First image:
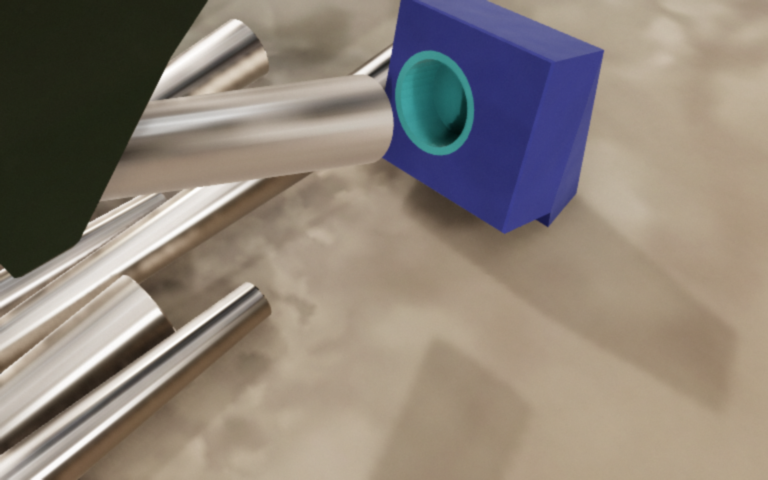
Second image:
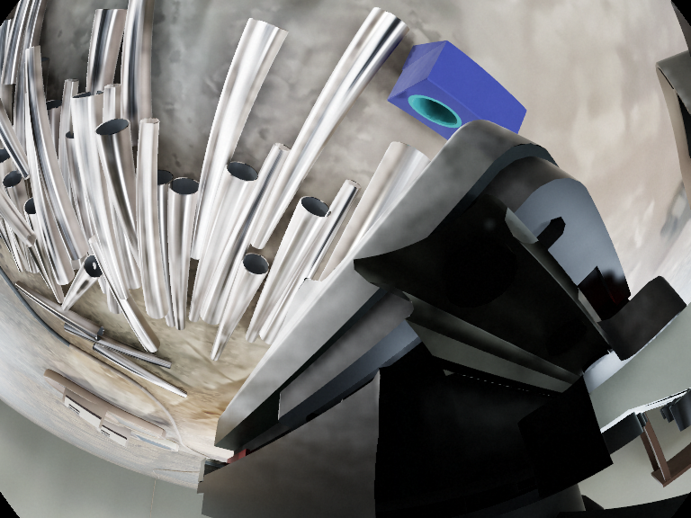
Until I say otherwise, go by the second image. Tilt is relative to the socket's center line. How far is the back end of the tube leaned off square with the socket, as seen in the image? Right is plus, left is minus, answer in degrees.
-2°
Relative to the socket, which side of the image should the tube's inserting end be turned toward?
Left
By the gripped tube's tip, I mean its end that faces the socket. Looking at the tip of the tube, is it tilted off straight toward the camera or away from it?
Away
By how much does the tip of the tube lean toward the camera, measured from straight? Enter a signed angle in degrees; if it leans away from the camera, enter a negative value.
-5°
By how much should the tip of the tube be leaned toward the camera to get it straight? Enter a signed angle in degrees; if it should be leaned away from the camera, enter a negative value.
5°
